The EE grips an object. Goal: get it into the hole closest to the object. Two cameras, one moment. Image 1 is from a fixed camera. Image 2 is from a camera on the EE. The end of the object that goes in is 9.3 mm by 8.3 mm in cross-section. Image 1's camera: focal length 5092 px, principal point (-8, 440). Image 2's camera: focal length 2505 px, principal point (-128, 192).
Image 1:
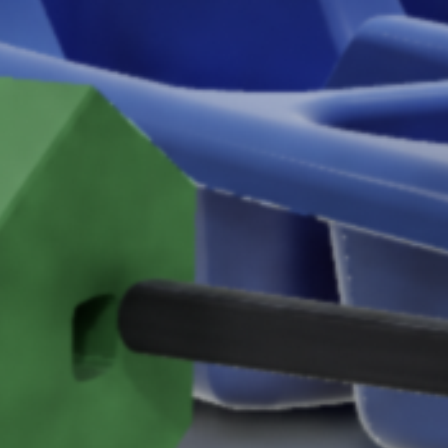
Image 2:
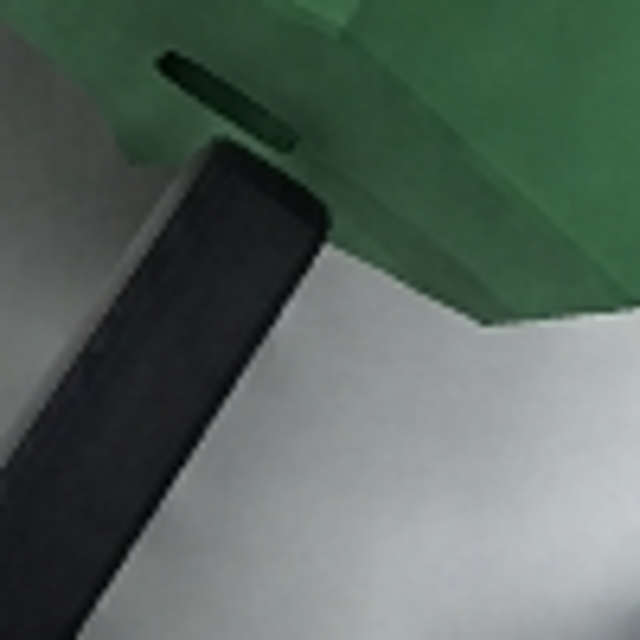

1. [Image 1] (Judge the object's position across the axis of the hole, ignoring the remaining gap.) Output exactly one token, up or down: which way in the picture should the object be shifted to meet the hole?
down

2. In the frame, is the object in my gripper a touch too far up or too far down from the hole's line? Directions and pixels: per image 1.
up

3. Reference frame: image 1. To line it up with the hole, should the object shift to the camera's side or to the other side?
the camera's side

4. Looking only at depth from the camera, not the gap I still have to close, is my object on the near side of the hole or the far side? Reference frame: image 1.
It's on the far side.

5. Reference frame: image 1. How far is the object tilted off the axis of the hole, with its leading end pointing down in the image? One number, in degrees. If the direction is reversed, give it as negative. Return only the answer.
-2

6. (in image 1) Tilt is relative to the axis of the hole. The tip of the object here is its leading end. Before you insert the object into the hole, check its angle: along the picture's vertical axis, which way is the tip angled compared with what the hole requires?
Up

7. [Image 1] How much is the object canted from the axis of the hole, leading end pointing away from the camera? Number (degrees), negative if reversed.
-1

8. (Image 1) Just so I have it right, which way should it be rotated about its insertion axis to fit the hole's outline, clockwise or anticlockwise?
Anticlockwise

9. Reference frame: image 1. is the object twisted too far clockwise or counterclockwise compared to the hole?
clockwise
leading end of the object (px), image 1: (131, 312)
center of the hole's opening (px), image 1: (94, 337)
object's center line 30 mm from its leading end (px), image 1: (376, 350)
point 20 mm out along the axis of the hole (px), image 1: (256, 355)
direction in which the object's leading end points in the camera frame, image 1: [-0.87, -0.15, 0.47]
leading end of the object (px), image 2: (276, 168)
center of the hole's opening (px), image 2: (229, 103)
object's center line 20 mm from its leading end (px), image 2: (95, 445)
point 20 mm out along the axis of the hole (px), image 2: (50, 373)
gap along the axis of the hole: 2 mm
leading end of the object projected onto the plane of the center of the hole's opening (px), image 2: (296, 139)
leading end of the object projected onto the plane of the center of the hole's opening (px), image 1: (113, 310)
